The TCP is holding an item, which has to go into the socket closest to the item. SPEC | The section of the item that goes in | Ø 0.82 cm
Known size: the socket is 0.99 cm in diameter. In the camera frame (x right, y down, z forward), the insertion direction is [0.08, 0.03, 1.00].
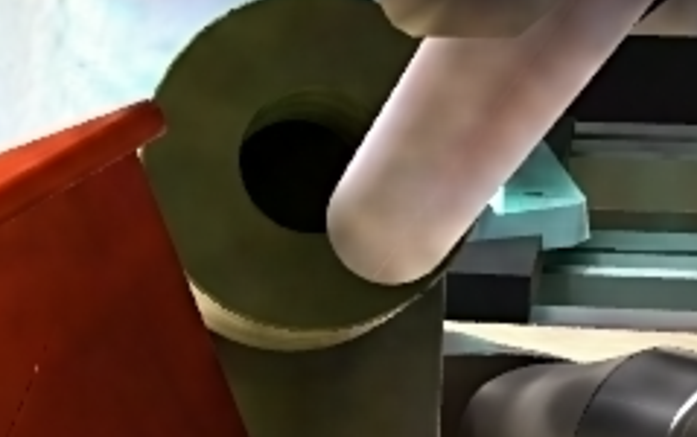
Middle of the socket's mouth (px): [314, 159]
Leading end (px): [389, 222]
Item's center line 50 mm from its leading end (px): [517, 40]
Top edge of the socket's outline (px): [313, 85]
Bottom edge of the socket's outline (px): [314, 233]
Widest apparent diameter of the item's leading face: 128 px
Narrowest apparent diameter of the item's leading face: 124 px
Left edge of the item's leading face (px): [325, 222]
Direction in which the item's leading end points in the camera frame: [0.03, 0.13, 0.99]
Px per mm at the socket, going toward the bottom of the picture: 15.0
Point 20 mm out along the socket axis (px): [335, 127]
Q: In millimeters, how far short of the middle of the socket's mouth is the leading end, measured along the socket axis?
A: Unclear from nearly end-on: about 0 to 19 mm. A side view would settle it.
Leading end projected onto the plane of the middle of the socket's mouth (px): [379, 232]
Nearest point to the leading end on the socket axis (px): [321, 147]
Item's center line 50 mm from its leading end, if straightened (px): [473, 142]
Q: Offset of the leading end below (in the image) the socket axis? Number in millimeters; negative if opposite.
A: 4.9
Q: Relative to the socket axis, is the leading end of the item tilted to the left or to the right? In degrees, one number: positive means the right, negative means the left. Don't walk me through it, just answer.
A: -3
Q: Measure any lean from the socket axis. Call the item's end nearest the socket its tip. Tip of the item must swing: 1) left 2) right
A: 2
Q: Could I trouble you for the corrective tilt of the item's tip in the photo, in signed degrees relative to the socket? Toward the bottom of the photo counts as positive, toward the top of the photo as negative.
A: -6°
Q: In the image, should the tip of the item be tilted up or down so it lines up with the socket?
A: up
